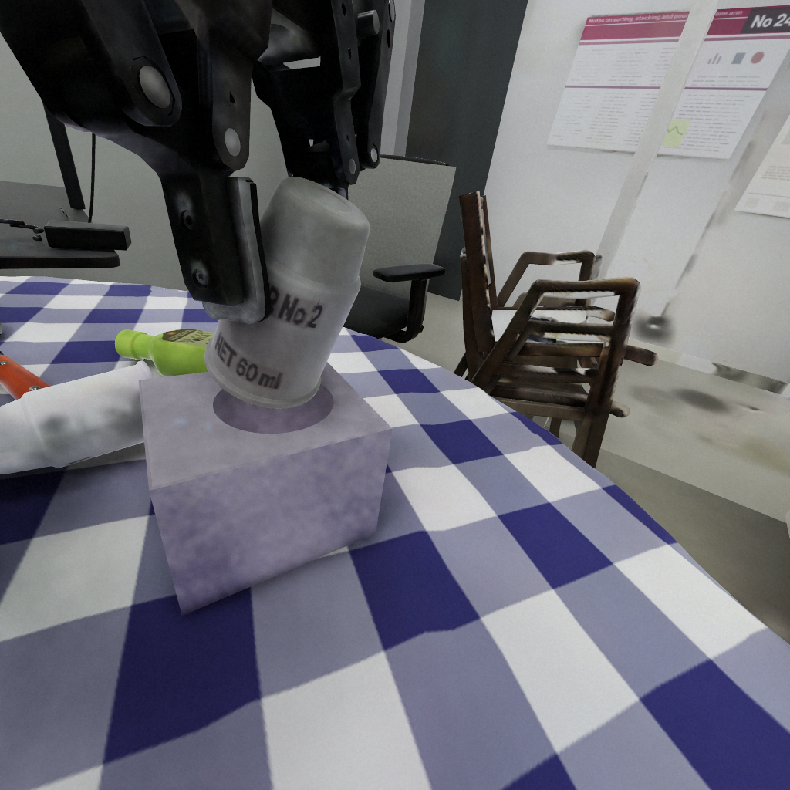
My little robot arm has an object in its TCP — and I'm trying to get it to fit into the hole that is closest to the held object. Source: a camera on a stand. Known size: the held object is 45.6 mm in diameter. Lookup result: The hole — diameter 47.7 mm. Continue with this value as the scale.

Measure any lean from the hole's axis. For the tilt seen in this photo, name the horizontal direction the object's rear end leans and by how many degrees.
Right, 16.7°

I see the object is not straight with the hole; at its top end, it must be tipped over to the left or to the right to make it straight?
It must be tipped to the left.

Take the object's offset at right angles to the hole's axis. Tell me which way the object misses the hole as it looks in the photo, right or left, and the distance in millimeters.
Left, 3.5 millimeters

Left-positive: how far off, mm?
3.5 mm

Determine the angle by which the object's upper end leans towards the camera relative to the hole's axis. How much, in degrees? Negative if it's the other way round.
+15.8

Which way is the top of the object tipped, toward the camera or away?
toward

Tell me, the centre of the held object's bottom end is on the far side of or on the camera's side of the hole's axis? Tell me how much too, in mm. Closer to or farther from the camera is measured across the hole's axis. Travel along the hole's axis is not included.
far side, 5.5 mm

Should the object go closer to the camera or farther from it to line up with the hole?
Closer

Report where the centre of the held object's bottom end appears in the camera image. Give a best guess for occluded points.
(266, 367)

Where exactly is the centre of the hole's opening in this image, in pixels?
(276, 399)

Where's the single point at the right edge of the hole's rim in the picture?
(333, 397)

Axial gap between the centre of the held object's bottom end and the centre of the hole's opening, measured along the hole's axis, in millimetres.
12.6 mm

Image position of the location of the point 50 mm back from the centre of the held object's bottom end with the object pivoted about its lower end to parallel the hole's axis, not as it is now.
(260, 236)

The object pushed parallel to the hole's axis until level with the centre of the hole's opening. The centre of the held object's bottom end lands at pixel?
(267, 393)

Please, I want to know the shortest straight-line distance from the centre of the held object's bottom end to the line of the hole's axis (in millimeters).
6.5 mm
